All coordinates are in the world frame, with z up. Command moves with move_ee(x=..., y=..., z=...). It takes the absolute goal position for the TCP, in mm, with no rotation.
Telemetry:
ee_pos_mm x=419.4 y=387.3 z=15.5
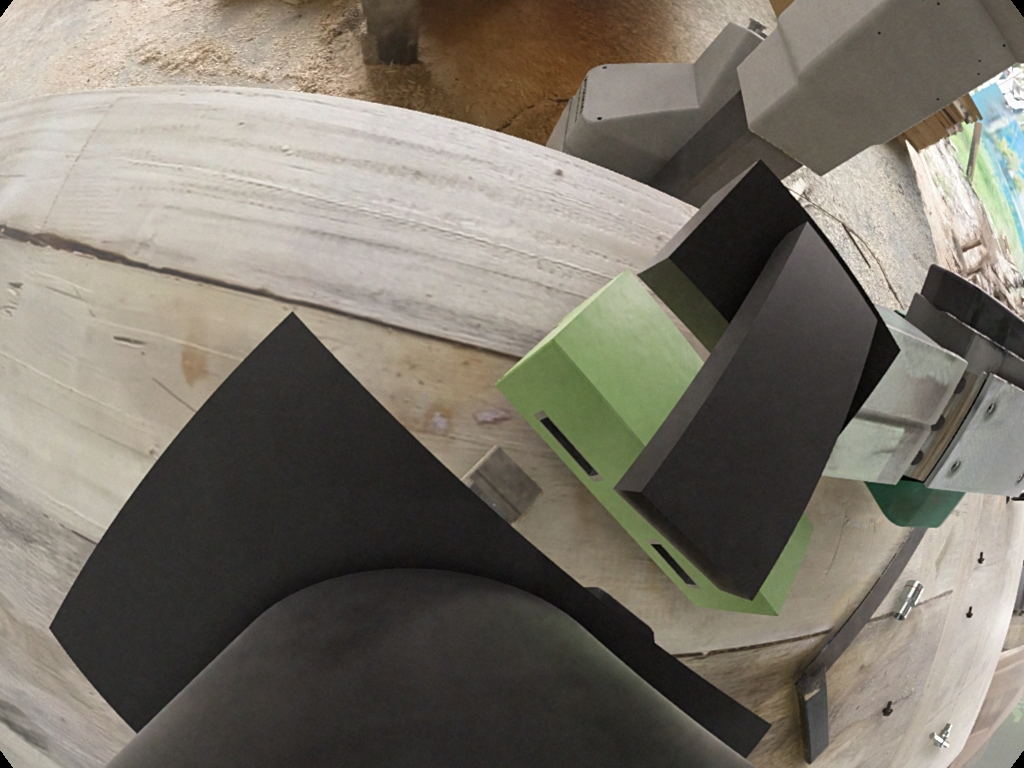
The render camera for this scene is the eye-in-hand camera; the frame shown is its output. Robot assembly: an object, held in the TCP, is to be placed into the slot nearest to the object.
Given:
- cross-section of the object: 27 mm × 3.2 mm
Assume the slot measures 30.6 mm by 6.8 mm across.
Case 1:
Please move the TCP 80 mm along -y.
move_ee(x=419.4, y=307.3, z=15.5)
